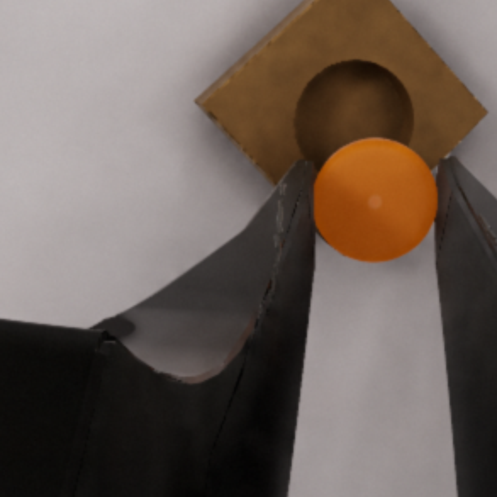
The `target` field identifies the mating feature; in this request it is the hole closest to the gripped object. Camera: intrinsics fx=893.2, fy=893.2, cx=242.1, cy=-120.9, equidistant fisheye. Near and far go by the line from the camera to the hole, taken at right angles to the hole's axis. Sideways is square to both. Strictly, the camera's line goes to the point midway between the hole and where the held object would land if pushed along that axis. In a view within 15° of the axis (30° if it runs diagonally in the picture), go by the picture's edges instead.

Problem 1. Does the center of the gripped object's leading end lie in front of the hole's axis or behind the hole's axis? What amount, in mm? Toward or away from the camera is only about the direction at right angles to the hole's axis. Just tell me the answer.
6 mm behind
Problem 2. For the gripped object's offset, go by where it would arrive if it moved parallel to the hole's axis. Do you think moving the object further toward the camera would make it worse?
No
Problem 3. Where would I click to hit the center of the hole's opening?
(355, 121)
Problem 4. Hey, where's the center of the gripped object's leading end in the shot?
(374, 196)
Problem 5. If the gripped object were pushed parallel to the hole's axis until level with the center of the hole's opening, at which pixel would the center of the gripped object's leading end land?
(360, 190)
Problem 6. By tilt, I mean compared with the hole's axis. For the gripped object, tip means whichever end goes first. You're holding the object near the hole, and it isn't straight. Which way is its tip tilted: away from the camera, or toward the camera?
away
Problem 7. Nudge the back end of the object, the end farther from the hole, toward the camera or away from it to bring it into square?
Away from it
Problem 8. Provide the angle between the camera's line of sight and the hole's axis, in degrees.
16
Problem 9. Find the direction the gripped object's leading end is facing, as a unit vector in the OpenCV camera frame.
[0.13, 0.27, 0.95]
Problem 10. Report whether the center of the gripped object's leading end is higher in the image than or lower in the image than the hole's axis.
Lower
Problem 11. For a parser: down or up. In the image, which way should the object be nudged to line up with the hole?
up
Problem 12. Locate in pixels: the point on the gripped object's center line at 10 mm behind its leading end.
(374, 201)
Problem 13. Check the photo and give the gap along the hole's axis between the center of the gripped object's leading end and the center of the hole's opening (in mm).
9
